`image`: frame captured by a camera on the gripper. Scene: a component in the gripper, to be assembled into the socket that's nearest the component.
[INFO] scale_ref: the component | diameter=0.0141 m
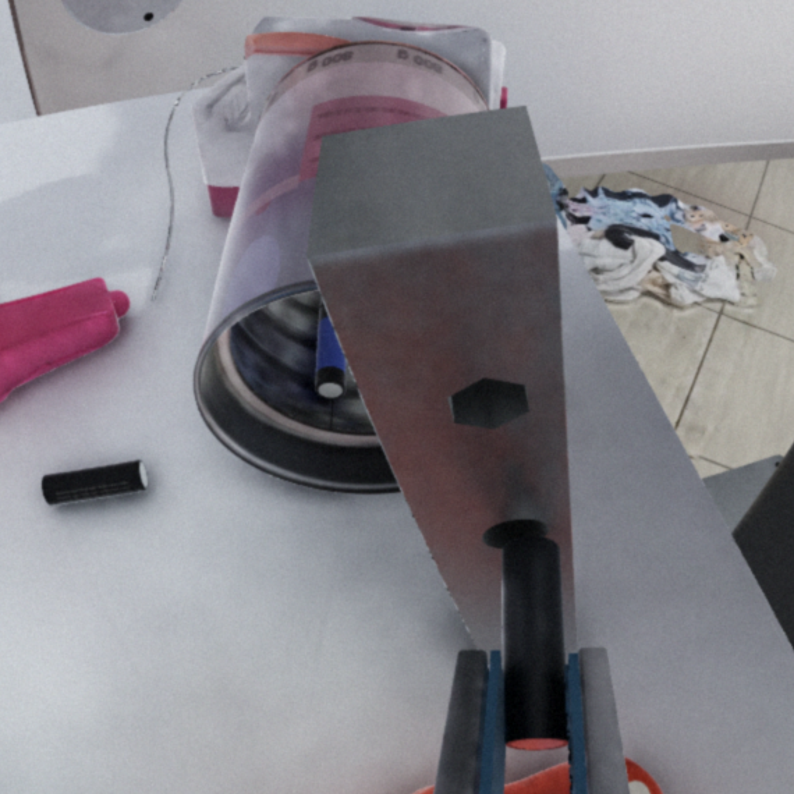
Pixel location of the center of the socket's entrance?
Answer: (515, 534)

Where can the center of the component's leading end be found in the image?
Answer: (530, 543)

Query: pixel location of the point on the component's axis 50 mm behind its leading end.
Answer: (537, 742)

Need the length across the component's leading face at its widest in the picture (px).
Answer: 55 px

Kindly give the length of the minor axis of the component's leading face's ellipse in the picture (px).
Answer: 25 px

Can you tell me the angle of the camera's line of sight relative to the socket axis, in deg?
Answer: 65°

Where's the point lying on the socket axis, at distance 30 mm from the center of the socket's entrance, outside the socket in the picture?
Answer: (536, 648)

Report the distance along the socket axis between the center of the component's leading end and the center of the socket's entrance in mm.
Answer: 2.9 mm

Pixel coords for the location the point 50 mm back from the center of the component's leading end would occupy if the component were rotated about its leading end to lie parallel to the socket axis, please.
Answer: (569, 741)

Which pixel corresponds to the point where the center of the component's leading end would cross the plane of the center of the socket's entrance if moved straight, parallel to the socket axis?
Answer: (528, 533)

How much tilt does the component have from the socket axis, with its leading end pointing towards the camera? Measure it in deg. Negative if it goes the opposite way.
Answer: -3

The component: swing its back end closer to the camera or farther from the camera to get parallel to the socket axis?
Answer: farther

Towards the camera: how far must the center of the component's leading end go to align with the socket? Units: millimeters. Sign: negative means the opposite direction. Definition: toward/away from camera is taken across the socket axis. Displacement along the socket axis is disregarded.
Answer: 0.6

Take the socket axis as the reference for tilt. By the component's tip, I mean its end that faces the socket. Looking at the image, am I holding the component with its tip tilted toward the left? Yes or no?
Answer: No

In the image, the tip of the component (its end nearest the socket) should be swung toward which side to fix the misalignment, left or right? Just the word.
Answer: left
